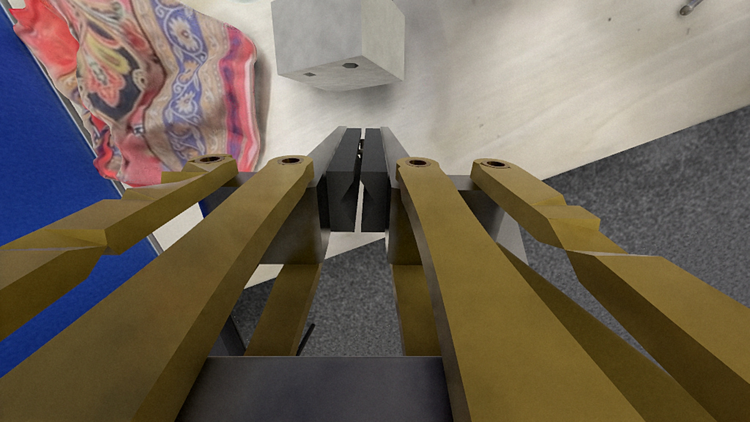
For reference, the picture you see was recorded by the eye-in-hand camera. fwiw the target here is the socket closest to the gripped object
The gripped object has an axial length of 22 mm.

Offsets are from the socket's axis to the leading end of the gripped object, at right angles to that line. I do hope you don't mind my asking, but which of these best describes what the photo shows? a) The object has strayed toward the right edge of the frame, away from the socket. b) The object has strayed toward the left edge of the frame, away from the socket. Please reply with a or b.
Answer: a
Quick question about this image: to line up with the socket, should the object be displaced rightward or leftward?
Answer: It should be displaced leftward.
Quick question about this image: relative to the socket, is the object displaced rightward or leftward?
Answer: It's displaced rightward.
